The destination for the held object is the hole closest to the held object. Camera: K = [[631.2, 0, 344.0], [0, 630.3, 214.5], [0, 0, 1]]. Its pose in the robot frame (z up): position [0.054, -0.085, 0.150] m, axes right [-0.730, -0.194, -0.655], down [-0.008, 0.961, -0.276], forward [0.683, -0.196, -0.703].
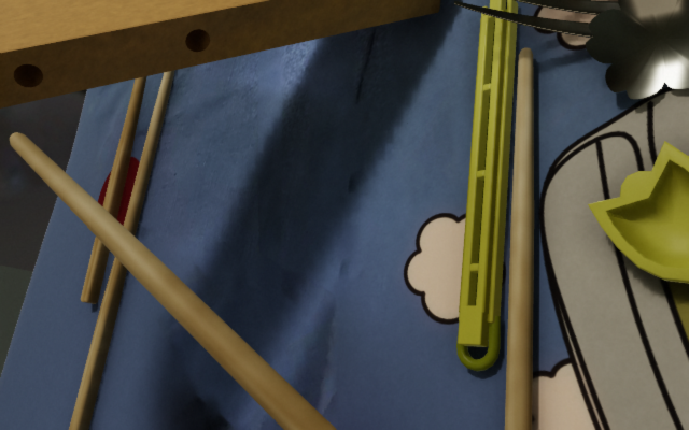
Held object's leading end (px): (15, 137)
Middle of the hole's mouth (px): (28, 76)
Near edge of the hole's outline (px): (27, 64)
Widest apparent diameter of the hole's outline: 30 px
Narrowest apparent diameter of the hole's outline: 23 px
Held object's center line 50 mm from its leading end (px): (147, 268)
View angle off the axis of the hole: 31 degrees
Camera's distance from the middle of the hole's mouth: 19.2 cm
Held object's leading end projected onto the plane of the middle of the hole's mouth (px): (7, 68)
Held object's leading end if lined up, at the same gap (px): (39, 144)
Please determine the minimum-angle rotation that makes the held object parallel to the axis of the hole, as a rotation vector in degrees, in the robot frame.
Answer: [15, 16, -12]
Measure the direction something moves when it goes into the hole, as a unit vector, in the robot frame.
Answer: [0.73, -0.69, 0.00]
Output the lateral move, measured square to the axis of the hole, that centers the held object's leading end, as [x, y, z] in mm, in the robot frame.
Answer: [-0.3, -0.4, -5.3]
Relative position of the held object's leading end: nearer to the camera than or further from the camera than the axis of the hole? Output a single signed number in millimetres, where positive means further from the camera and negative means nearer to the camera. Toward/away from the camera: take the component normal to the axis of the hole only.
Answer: -2
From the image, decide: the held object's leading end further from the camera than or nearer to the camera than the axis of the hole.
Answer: Nearer
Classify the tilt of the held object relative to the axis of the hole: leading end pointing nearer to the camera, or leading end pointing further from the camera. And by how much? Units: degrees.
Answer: Nearer, 1 degree
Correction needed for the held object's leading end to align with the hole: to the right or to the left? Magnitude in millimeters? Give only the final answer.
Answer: Right, 5 mm
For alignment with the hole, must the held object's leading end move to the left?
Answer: No
